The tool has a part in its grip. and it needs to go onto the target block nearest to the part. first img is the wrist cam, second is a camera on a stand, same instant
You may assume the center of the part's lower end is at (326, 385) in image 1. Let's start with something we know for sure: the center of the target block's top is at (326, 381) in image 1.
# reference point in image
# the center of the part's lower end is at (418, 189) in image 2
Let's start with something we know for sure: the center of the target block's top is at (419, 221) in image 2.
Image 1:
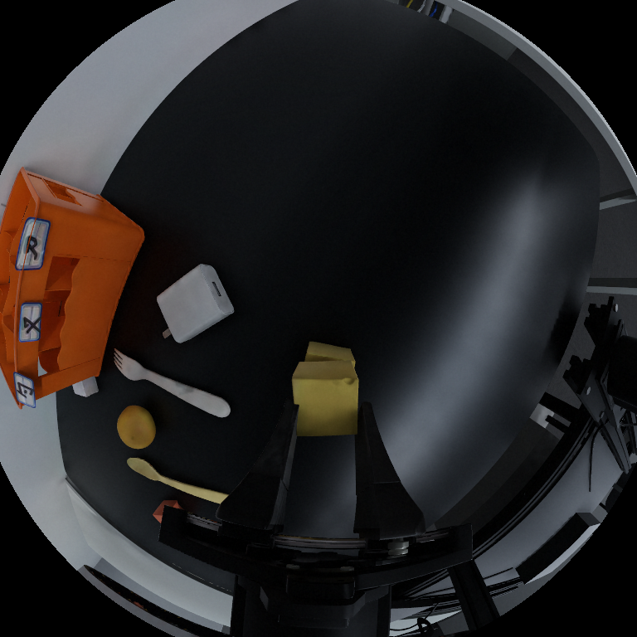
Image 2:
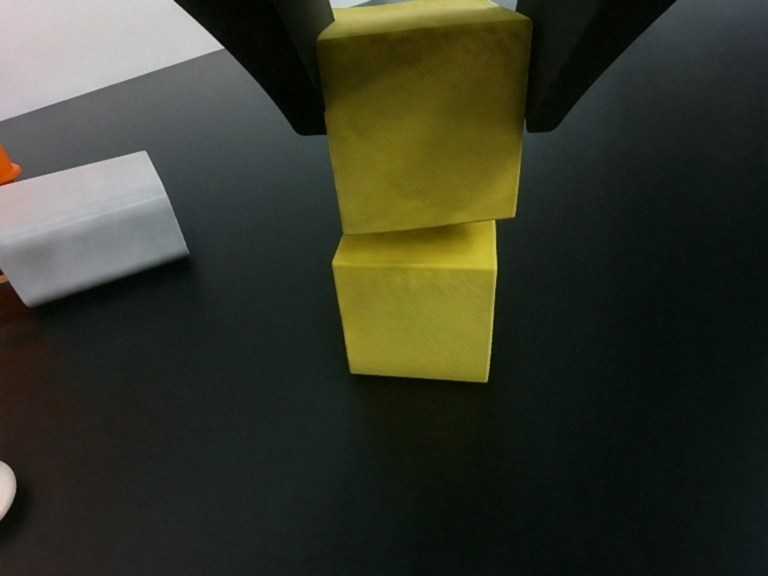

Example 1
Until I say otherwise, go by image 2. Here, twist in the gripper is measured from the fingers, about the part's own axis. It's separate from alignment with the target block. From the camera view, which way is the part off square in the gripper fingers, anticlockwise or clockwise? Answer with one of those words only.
anticlockwise

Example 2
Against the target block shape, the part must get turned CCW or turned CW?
CW

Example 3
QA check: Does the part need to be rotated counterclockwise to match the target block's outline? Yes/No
No
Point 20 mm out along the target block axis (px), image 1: (326, 392)
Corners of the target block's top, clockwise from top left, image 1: (306, 352), (356, 362), (345, 406), (297, 398)
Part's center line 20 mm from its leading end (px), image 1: (326, 398)
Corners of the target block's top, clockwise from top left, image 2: (360, 187), (494, 188), (496, 266), (328, 261)
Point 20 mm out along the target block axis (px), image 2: (415, 136)
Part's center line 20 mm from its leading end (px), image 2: (415, 96)
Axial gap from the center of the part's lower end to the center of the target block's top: 8 mm
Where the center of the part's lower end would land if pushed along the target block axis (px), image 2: (419, 222)
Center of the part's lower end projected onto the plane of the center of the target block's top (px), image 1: (326, 381)
